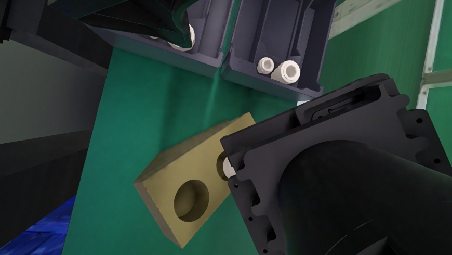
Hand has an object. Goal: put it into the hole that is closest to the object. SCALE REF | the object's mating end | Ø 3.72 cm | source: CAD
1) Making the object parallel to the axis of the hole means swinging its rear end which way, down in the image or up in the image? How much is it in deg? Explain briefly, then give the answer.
Leading end at (232, 167)
10 mm back along its center line: (237, 166)
If it were straight, that would be at (236, 166)
The difference has a component of 0.0 px up in the image
At about 0.84 px/mm, that's 0.0 / 0.84 = 0.0 mm
Its rear end leans asin(0.0 / 10) = 0° that way
So: 0 deg
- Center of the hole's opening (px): (228, 165)
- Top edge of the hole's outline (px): (226, 150)
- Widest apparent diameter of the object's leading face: 24 px
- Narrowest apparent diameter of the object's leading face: 18 px
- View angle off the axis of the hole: 37 deg
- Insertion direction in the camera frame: [-0.63, 0.33, 0.70]
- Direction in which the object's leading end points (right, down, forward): [-0.65, 0.33, 0.69]
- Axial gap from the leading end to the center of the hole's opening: 3.6 mm
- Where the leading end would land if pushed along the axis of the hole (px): (230, 167)
